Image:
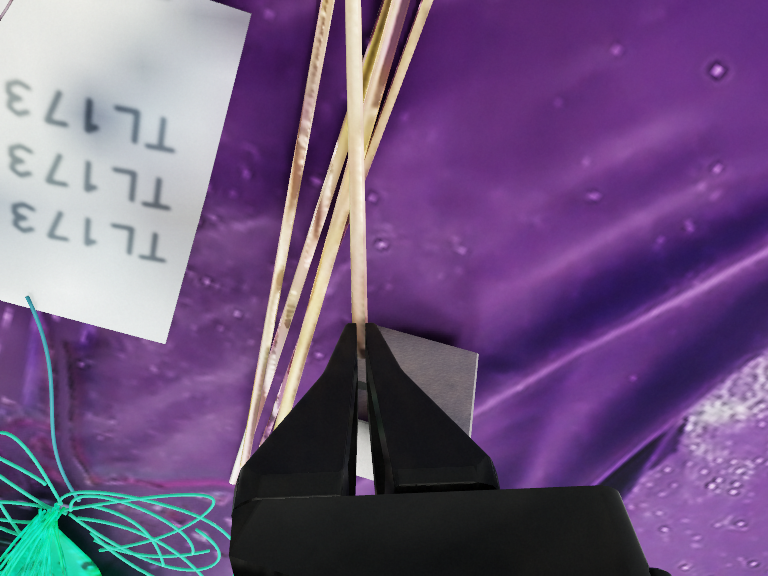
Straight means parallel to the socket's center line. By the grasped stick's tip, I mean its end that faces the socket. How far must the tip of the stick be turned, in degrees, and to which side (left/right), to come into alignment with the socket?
10 degrees, left
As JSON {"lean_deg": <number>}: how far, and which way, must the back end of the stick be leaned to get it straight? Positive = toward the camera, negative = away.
{"lean_deg": -7}
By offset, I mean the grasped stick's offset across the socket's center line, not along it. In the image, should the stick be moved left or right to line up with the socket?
Right
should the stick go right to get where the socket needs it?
yes
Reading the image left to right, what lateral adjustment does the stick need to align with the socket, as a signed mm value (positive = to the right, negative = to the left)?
+2 mm
